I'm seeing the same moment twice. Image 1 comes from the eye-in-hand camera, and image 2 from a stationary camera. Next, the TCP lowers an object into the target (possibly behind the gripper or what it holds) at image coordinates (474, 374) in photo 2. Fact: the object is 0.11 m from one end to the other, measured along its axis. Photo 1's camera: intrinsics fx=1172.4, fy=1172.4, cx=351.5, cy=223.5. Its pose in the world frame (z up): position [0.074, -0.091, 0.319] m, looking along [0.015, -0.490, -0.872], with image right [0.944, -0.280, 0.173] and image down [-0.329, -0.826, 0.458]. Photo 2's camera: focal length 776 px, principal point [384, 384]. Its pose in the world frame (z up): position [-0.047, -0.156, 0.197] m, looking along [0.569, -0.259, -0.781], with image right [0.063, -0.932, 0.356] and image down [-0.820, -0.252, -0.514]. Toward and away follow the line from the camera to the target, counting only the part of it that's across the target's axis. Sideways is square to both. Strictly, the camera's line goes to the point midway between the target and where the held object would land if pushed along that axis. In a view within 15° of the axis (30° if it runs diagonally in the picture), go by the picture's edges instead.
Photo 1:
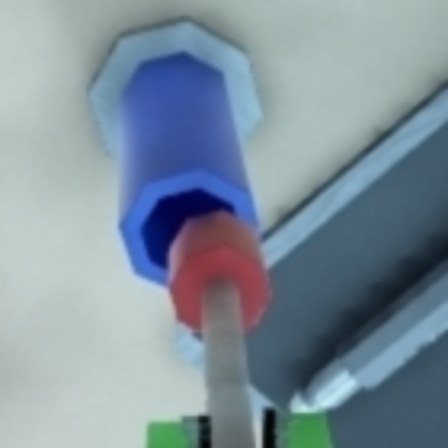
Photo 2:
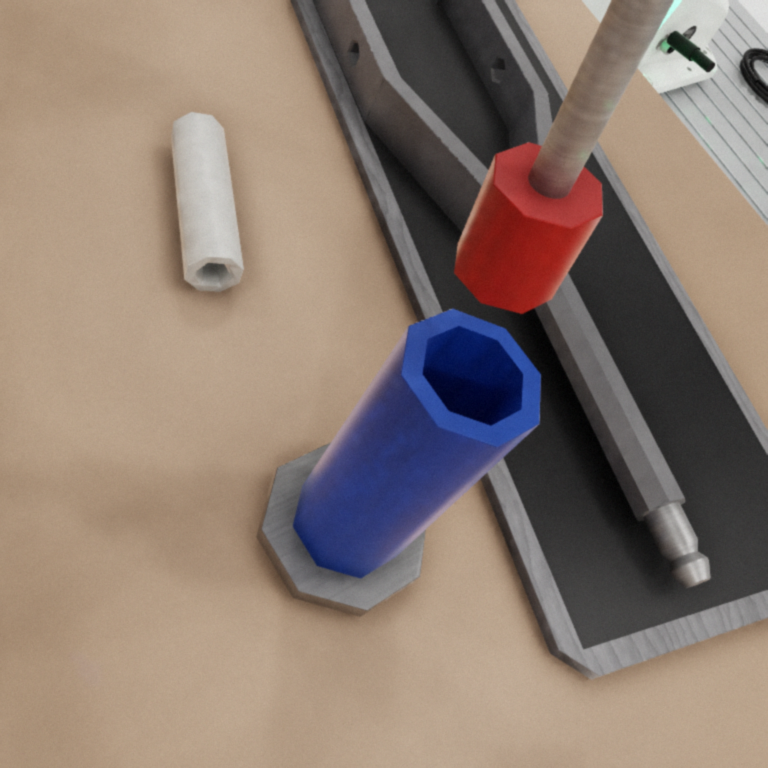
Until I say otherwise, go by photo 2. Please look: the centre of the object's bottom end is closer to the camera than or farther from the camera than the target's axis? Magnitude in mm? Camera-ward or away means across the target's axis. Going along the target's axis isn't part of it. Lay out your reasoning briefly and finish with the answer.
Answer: Photo 2: leading end at [503, 272], target at [474, 374]
Photo 1: leading end at [217, 254], target at [191, 234]
Let g be the gap along the axis, d the offset away from photo 2's camera, and s the offset to the right in photo 2
s ≈ -7.7 mm
In photo 2 it looks 17.3 mm out along the axis: 0.69 g + 0.73 d + 0.03 s = 17.3
In photo 1 it looks 4.7 mm across the axis (right is positive): 0.96 d - 0.27 s = 4.7
Solving: g = 22.5 mm, d = 2.7 mm
So: 2.7 mm farther

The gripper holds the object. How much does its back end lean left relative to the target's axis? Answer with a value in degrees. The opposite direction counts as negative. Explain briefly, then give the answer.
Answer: Leading end at [503, 272]
50 mm back along its center line: [637, 9]
If it were straight, that would be at [689, 27]
The difference has a component of 50.9 px left
At about 7.83 px/mm, that's 50.9 / 7.83 = 6.5 mm
Its back end leans asin(6.5 / 50) = 7° that way, so its leading end points right
So: 7

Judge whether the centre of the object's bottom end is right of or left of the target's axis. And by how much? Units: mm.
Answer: 7.7 mm left
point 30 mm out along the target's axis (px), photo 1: [199, 303]
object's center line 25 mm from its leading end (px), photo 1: [220, 301]
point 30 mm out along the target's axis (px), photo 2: [553, 280]
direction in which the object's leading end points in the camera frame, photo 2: [-0.21, 0.55, 0.81]
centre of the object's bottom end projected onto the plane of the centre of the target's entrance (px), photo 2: [450, 342]
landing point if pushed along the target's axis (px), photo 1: [209, 205]
